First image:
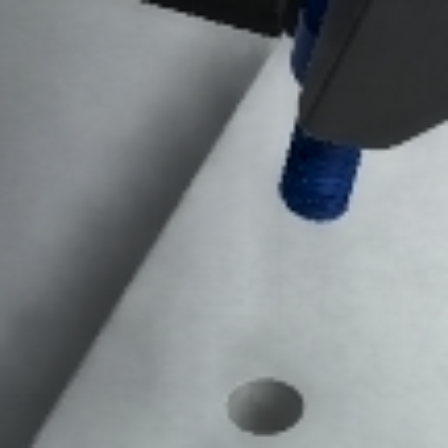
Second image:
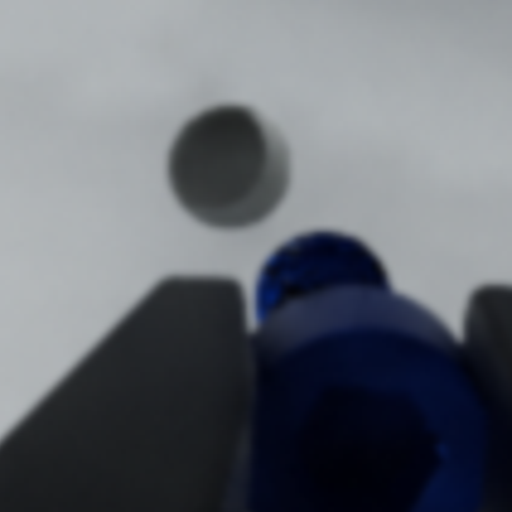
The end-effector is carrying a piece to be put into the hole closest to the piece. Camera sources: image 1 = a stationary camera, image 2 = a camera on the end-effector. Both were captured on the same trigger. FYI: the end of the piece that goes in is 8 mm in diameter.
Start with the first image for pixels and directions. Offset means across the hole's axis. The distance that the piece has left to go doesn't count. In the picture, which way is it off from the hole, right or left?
right
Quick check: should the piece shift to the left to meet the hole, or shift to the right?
It should shift to the left.
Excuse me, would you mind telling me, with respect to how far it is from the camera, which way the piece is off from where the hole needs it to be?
Too far from the camera
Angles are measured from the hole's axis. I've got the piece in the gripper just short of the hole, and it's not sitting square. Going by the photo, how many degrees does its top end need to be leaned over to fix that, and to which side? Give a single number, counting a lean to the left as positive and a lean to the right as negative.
9°
